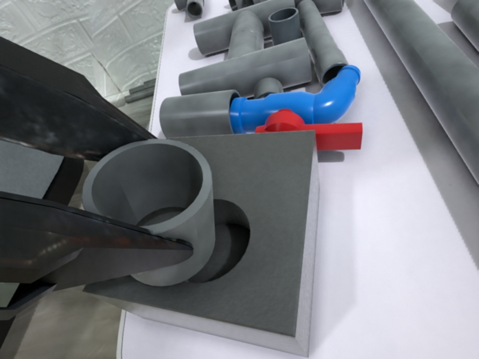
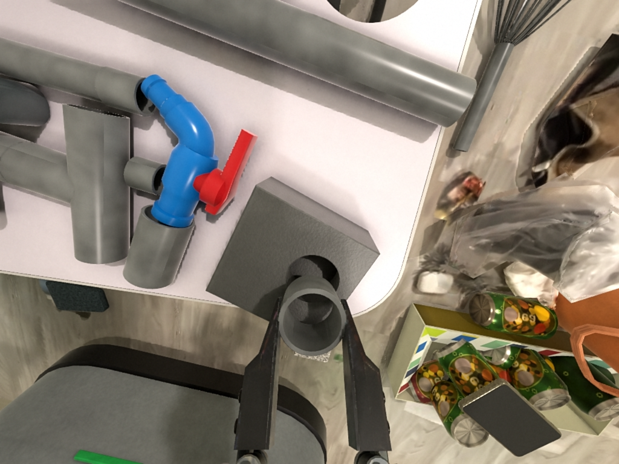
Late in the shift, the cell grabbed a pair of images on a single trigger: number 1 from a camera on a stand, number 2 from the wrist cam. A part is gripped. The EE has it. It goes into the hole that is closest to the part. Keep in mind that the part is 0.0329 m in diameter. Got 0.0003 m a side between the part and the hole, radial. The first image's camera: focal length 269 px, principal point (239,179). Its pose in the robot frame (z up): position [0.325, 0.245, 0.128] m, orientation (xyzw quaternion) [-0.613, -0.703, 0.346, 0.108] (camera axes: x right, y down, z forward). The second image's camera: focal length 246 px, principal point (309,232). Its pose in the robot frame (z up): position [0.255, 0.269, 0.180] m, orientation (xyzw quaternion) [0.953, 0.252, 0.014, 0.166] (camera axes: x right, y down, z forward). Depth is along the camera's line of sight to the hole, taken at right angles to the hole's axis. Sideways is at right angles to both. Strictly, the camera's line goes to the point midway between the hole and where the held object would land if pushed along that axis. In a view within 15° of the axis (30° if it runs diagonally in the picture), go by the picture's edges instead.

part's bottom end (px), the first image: (168,239)
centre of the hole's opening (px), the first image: (206,236)
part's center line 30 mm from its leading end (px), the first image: (151,186)
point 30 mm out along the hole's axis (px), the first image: (167,188)
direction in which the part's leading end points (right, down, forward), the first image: [-0.04, 0.65, 0.76]
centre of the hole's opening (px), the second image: (312,279)
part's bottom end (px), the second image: (310,301)
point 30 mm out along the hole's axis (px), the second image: (309,309)
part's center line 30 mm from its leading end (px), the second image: (312,320)
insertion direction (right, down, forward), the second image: [0.06, -0.32, 0.94]
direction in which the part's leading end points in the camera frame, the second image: [-0.02, -0.02, 1.00]
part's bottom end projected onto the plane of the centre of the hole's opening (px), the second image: (310,296)
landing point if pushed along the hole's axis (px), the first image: (176,246)

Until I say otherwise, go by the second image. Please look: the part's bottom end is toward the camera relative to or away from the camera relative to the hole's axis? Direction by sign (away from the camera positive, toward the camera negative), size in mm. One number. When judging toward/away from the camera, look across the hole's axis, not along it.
11.9

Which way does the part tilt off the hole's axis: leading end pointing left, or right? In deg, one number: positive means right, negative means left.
-3.1

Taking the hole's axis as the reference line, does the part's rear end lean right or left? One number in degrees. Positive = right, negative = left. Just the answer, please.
3.1

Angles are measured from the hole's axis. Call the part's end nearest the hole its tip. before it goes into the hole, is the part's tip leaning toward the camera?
no

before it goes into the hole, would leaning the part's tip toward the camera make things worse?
no
